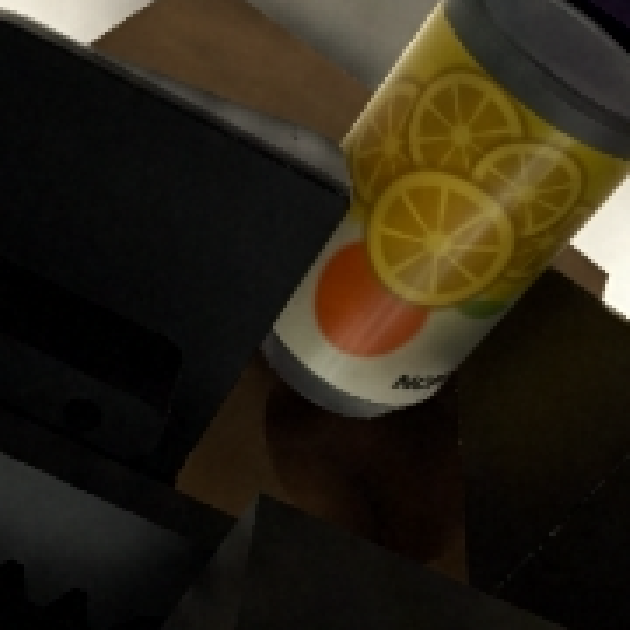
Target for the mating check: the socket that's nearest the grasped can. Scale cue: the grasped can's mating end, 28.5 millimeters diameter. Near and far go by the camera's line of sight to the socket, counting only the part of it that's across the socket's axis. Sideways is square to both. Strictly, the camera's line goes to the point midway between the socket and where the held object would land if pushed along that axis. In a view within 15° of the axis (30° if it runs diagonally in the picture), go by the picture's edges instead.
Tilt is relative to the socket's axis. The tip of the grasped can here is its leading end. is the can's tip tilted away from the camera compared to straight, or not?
no
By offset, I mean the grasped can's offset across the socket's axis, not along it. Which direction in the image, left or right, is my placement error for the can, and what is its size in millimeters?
Left, 14.1 mm
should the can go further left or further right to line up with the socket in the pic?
further right
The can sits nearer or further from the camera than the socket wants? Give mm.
Further, 1.8 mm.
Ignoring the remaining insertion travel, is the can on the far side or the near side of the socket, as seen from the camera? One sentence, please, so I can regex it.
It is on the far side.
